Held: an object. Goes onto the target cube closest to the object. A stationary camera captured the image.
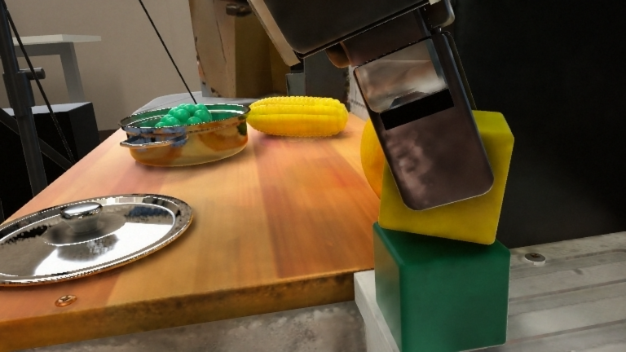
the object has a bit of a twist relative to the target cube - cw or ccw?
cw

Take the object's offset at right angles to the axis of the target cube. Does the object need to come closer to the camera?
Yes.

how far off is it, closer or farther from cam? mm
farther, 5 mm

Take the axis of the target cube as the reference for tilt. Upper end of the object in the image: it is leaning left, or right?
right
